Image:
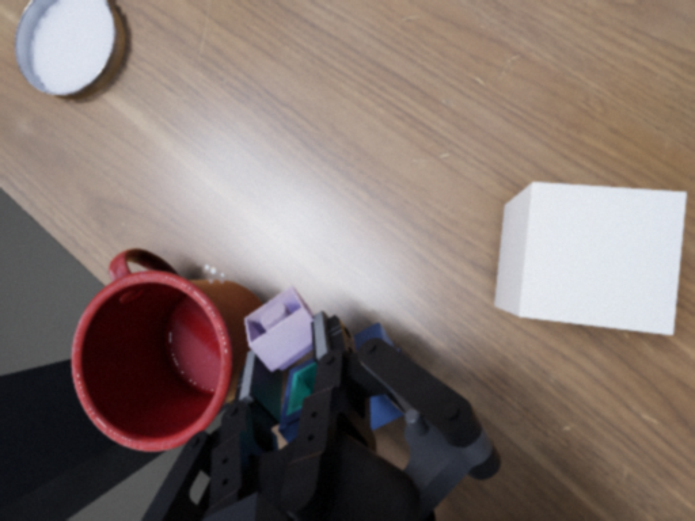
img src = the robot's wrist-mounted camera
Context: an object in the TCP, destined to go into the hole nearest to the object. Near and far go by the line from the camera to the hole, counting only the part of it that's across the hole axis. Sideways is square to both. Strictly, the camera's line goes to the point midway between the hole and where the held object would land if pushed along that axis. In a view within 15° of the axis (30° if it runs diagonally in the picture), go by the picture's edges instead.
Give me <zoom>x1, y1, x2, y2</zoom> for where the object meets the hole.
<zoom>230, 300, 400, 470</zoom>
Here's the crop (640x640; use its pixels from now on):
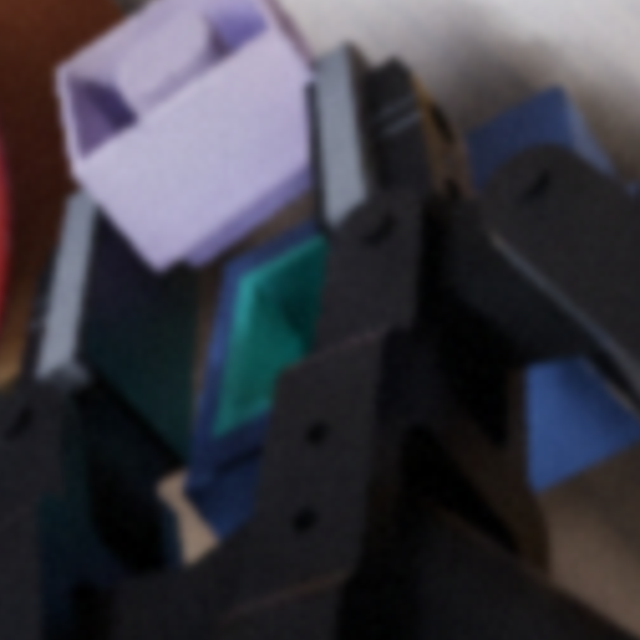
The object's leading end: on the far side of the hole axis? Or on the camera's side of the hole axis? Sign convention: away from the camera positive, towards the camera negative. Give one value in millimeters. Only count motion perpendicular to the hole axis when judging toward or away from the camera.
0.0
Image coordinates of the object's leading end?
(255, 170)
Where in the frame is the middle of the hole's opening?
(338, 292)
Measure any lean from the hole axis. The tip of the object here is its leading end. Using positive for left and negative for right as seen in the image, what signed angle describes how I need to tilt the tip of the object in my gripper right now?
3°
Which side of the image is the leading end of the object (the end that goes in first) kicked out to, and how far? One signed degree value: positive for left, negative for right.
-3°
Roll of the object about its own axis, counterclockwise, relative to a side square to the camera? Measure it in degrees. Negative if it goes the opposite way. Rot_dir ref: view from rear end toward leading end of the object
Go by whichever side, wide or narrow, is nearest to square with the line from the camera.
-8
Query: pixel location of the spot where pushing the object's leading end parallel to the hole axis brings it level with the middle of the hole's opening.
(340, 291)
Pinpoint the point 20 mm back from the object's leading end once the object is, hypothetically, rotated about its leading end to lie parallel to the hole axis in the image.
(177, 60)
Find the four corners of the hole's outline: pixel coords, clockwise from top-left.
(255, 279), (431, 184), (436, 307), (233, 414)
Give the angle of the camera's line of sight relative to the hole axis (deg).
63°
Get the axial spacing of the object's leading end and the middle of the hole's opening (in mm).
23.3 mm
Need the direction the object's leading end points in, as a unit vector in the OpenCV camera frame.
[0.50, 0.77, 0.40]
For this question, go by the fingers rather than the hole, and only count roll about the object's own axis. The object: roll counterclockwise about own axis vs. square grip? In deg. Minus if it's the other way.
13
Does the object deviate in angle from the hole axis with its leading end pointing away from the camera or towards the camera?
away
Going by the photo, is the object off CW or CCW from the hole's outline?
It's off 14° CCW.
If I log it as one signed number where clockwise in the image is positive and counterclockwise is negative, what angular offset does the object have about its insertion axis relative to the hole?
-14°
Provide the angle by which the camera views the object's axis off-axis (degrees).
61°
